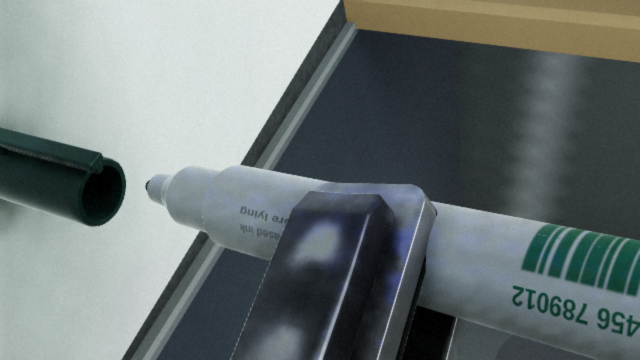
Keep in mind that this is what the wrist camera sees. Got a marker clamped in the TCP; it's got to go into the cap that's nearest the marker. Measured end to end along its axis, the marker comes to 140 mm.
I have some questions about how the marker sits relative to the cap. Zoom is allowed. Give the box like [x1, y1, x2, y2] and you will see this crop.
[30, 40, 300, 310]
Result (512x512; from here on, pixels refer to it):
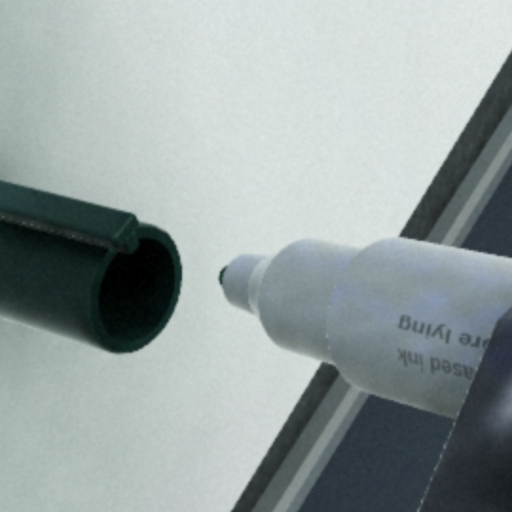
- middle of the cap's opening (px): (137, 289)
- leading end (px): (225, 276)
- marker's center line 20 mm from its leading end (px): (328, 301)
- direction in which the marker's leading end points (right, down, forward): [-0.76, -0.14, 0.63]
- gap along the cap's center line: 13.2 mm
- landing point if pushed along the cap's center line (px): (144, 255)
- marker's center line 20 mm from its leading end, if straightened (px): (358, 310)
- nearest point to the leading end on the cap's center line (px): (218, 311)

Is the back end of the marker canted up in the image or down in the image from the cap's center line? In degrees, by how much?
0 degrees

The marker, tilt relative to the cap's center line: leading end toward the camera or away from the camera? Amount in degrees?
away, 16 degrees

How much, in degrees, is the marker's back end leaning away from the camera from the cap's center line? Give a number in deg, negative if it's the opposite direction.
-16
